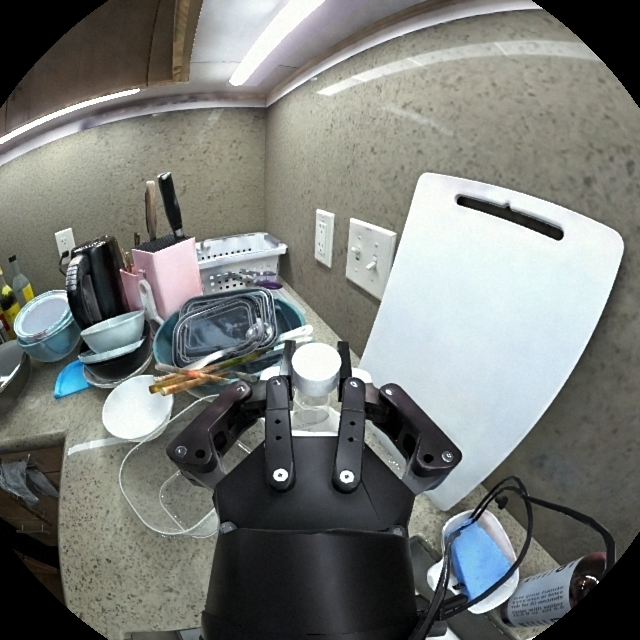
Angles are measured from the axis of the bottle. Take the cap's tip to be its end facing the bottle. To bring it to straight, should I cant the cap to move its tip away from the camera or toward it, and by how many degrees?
Tip toward the camera, 10°
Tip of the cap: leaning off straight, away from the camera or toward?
Away
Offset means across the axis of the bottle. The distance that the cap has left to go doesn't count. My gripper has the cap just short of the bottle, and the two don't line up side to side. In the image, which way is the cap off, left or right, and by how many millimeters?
Right, 2 mm
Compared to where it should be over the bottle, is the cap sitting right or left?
right
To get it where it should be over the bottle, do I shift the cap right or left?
left
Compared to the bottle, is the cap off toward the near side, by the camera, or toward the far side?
Toward the far side, 8 mm.
